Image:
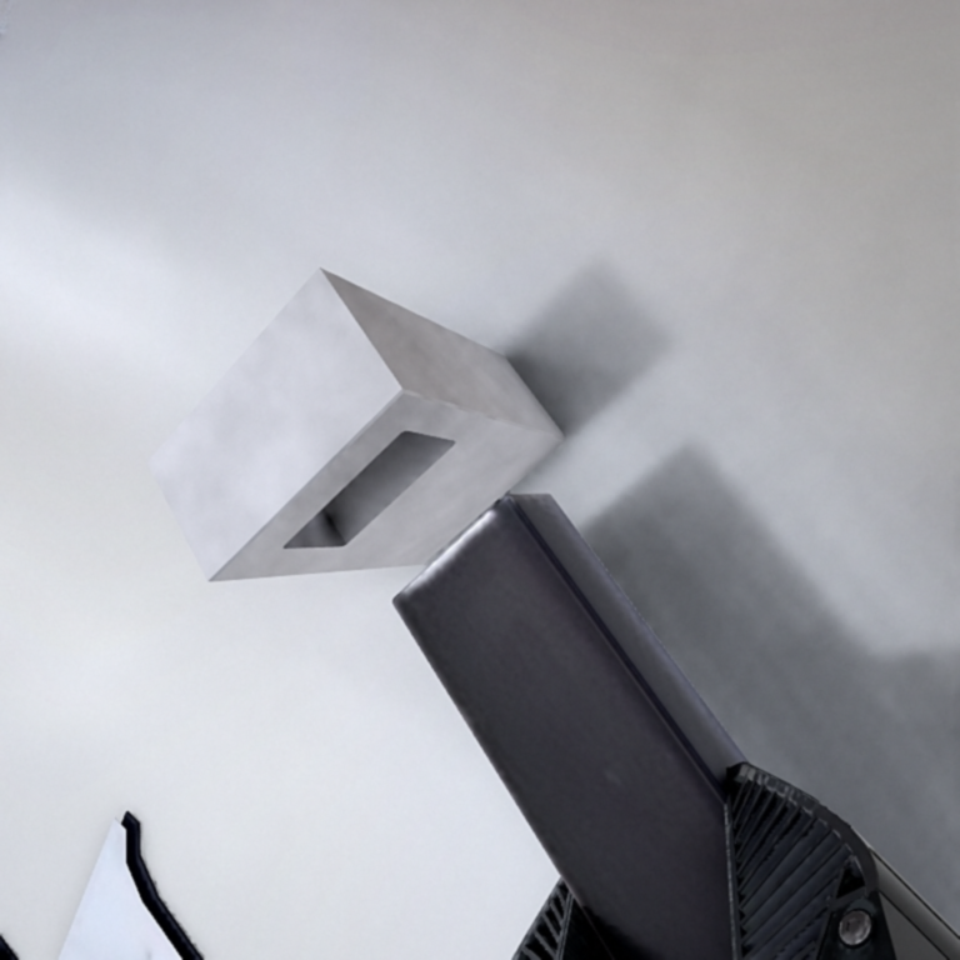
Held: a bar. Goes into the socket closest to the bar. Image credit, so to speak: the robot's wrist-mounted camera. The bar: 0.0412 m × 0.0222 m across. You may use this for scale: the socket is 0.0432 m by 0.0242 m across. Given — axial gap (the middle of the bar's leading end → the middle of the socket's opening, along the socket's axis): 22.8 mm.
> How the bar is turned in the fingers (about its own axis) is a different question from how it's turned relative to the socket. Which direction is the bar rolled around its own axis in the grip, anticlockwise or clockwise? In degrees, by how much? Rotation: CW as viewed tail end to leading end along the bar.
1° clockwise

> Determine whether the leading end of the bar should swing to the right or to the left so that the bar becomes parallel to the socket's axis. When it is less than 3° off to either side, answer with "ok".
ok

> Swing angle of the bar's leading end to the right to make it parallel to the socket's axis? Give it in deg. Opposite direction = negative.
1

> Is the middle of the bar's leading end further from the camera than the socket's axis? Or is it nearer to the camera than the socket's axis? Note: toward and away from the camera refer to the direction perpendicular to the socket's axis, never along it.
further

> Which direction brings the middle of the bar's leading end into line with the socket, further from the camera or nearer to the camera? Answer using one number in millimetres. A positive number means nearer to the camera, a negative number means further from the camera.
4.8

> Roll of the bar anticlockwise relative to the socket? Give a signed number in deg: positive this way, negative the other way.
4

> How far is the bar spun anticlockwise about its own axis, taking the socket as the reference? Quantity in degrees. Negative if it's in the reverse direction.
4

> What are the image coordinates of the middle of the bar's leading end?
[469, 545]

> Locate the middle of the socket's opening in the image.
[371, 494]

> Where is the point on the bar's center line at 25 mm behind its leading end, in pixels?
[529, 633]

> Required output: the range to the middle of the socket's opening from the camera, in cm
18.2 cm

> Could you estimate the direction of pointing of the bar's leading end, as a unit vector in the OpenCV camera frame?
[-0.55, -0.77, 0.32]

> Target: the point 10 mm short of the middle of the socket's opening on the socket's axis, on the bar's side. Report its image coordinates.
[391, 527]

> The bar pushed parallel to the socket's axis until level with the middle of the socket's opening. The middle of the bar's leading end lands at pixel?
[420, 471]

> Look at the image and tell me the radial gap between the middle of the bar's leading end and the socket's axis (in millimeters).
14.0
